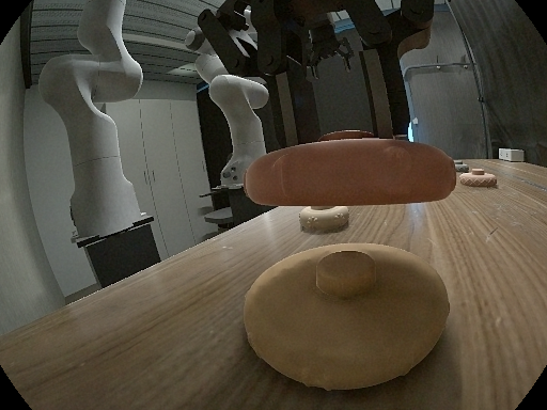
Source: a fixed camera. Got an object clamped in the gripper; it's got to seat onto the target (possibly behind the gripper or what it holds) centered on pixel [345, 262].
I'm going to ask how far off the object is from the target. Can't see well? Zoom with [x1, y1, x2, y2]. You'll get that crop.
[150, 60, 490, 400]
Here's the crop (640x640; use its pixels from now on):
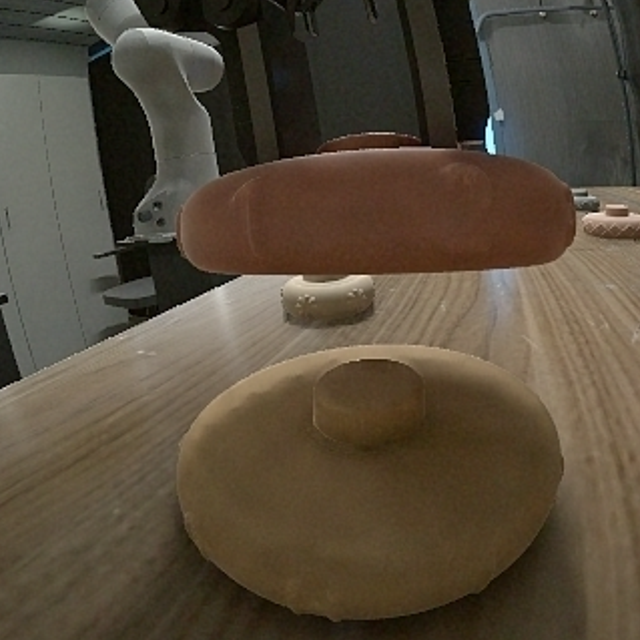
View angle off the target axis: 61 degrees
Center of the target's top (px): [368, 380]
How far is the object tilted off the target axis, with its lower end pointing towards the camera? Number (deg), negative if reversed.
+10
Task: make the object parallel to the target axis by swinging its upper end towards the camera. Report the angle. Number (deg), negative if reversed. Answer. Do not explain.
+10
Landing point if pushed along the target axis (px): [383, 365]
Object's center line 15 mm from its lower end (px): [374, 196]
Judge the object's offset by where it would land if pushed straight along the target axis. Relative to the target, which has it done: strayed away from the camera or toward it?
away
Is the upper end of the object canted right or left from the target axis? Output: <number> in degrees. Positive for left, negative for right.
-3
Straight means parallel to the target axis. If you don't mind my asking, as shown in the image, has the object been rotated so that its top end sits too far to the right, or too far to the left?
Its top end sits 3° too far to the right.
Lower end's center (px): [378, 263]
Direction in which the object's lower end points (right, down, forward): [0.04, 1.00, 0.05]
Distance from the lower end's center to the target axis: 8 mm
